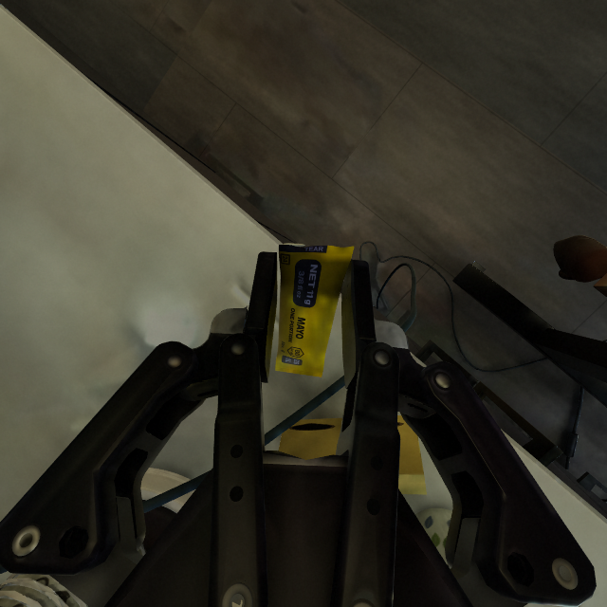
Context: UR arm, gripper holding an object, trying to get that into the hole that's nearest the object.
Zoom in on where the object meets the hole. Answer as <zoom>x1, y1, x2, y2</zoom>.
<zoom>130, 190, 410, 470</zoom>
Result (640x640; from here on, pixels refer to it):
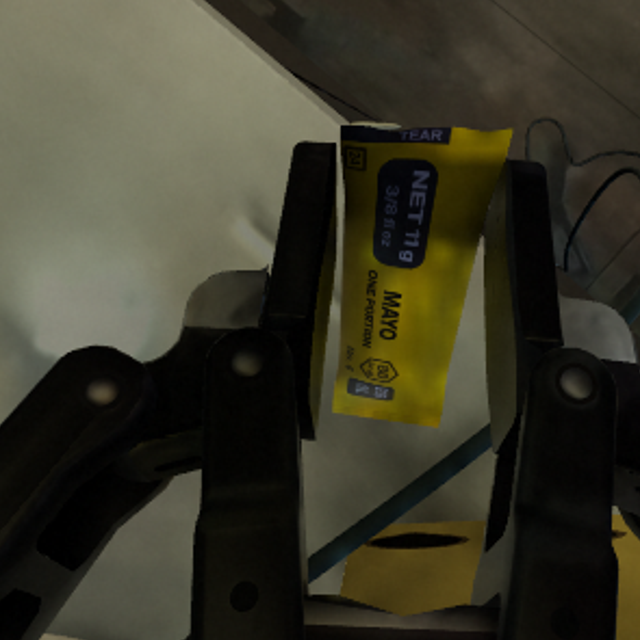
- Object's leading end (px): (385, 419)
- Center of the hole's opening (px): (415, 540)
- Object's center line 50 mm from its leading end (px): (401, 305)
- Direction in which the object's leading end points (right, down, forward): [-0.08, 0.67, 0.74]
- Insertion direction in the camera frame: [0.28, 0.79, 0.55]
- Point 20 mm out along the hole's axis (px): (398, 503)
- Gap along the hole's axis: 57.4 mm
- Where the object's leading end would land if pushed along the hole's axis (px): (436, 539)
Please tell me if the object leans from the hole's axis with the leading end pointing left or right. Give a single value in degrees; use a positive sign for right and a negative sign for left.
-15
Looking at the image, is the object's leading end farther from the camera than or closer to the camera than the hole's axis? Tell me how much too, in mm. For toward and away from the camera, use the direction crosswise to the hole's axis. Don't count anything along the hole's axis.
Closer, 3.1 mm
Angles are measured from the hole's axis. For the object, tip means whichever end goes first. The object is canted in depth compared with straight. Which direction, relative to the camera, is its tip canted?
Away from the camera
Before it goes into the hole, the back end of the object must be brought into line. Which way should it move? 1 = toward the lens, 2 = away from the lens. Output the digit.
2
